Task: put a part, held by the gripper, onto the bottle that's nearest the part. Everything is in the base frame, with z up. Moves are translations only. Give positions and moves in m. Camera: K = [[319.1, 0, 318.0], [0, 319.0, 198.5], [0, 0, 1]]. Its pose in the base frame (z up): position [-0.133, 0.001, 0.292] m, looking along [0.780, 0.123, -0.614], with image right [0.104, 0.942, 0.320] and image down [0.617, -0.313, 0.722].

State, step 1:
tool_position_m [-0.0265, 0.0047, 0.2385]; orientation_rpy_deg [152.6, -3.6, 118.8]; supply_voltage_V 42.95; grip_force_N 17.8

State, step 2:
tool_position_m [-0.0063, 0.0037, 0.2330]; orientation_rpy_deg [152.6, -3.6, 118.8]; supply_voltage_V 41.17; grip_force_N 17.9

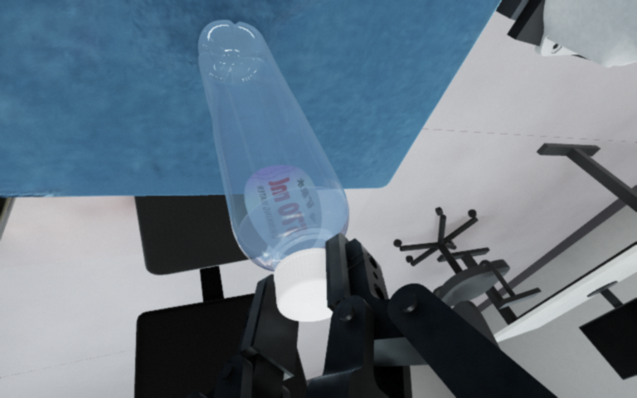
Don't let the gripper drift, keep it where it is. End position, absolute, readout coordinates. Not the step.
[-0.0063, 0.0037, 0.2330]

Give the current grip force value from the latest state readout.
17.9 N

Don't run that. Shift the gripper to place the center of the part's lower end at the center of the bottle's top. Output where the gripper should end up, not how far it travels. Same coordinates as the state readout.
[-0.0045, 0.0042, 0.2237]
